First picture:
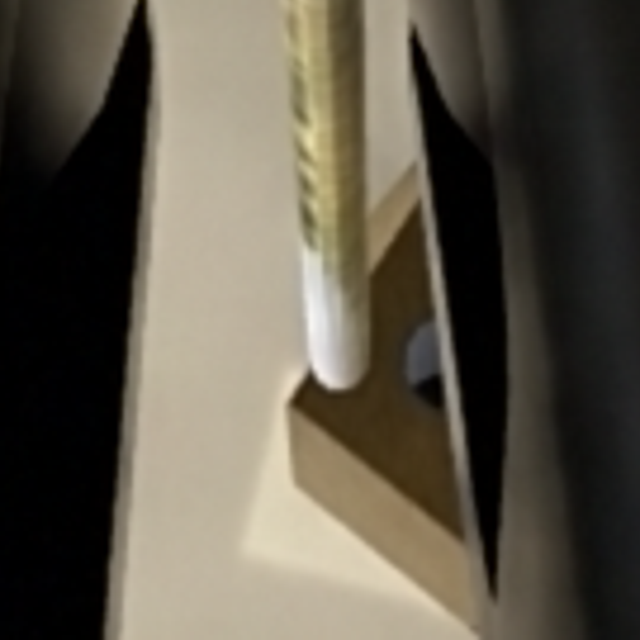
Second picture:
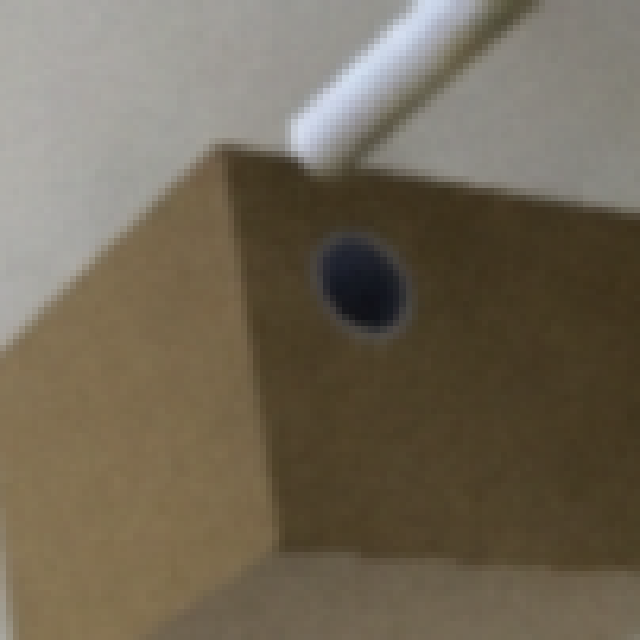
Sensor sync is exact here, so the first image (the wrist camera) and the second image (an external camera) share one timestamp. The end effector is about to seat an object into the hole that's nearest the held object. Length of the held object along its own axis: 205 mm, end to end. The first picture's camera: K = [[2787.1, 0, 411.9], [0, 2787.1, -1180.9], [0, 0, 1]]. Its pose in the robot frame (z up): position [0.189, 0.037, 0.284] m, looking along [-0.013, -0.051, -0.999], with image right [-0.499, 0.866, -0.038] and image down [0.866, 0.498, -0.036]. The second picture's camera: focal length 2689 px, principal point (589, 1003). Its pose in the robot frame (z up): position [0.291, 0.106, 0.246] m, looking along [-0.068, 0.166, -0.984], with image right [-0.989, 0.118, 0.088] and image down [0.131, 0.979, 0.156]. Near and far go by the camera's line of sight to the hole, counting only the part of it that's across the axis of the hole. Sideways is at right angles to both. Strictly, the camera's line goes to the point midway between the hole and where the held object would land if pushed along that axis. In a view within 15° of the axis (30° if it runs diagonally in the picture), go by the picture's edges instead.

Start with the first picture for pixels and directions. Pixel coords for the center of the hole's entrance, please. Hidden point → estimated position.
(447, 363)
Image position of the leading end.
(340, 357)
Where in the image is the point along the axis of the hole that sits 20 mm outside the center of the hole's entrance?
(454, 307)
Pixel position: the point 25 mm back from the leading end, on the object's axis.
(335, 247)
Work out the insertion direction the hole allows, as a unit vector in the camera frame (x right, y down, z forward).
[-0.02, 0.63, 0.78]
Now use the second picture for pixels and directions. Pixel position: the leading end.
(320, 147)
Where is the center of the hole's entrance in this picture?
(362, 285)
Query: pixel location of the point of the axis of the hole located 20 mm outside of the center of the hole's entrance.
(537, 145)
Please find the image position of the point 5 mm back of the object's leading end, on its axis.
(364, 106)
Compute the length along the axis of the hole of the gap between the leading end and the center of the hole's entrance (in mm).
4.9 mm
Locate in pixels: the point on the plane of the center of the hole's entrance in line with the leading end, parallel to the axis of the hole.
(281, 182)
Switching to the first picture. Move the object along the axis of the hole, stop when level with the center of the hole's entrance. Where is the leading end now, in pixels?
(340, 369)
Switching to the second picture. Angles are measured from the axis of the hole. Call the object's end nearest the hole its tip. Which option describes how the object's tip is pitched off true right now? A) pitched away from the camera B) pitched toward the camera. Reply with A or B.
B
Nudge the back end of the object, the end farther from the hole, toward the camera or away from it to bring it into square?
Toward the camera
